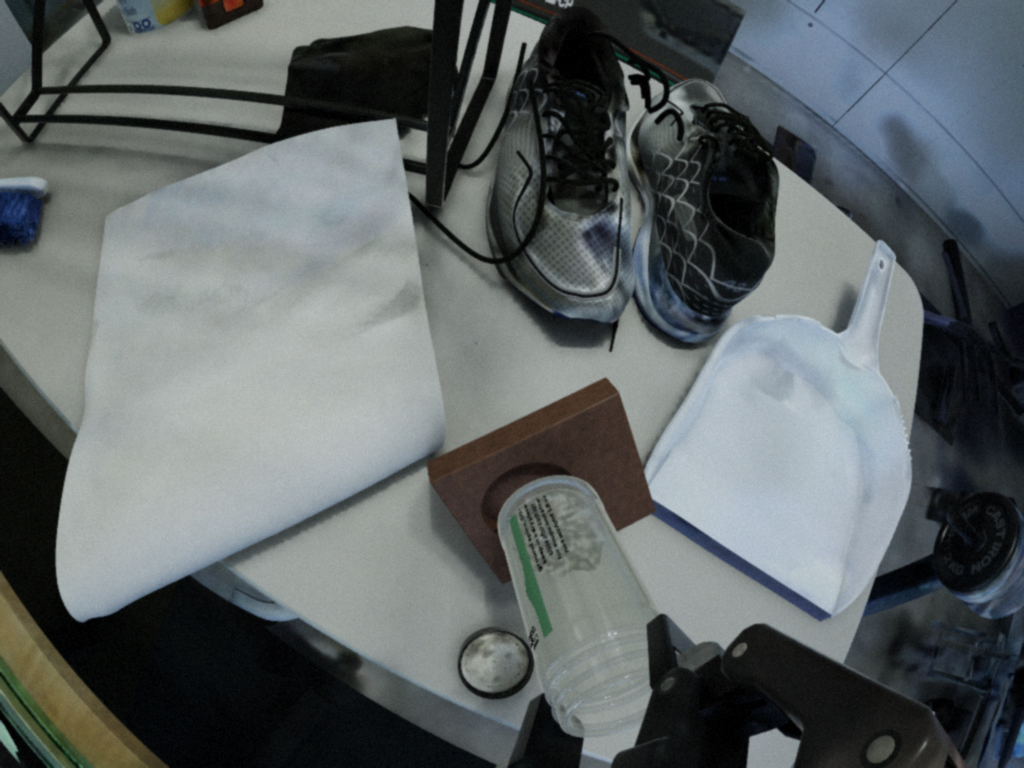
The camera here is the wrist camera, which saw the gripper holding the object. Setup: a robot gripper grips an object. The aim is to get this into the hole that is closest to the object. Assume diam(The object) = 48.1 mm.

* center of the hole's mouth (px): (530, 503)
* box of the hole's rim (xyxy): [480, 462, 577, 538]
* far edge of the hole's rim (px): (543, 534)
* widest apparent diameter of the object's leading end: 105 px
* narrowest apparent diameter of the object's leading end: 76 px
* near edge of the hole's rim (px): (515, 467)
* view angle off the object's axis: 43°
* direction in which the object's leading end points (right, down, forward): [-0.19, -0.42, 0.89]
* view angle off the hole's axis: 43°
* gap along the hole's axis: 21.3 mm
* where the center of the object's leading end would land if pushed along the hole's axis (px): (537, 487)

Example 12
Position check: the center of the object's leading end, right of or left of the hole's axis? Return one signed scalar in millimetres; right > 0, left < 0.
5.9

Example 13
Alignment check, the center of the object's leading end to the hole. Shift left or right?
left

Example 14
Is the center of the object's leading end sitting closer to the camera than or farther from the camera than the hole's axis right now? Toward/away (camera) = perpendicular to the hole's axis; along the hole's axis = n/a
closer

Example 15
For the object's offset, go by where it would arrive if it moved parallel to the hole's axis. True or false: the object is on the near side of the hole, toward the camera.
True

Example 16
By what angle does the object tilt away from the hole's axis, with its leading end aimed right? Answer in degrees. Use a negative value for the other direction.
1

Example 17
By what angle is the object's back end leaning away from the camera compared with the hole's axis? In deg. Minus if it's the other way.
-2
